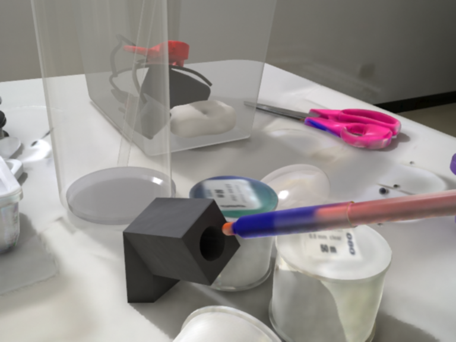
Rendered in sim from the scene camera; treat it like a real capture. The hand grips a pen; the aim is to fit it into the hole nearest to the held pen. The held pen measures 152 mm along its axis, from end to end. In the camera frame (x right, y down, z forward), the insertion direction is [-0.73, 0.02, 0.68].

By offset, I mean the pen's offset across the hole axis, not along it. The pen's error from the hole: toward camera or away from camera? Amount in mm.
Away from camera, 3.8 mm.

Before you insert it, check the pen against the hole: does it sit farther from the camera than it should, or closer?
Farther

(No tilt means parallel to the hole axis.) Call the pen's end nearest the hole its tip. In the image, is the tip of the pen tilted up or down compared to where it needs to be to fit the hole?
down

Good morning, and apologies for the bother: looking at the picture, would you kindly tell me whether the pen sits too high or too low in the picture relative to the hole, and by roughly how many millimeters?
Too high, by 6.6 mm

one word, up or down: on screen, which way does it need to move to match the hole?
down

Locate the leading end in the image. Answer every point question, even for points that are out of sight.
(224, 229)

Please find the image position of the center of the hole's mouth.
(212, 243)

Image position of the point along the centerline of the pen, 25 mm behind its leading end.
(268, 224)

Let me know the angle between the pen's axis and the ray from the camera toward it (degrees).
47

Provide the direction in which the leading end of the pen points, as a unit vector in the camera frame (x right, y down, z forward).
[-0.73, 0.16, 0.67]

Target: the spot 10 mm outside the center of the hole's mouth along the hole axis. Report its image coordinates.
(229, 245)

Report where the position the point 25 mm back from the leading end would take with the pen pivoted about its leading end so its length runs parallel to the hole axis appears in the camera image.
(269, 233)

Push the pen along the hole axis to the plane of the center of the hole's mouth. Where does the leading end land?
(220, 229)
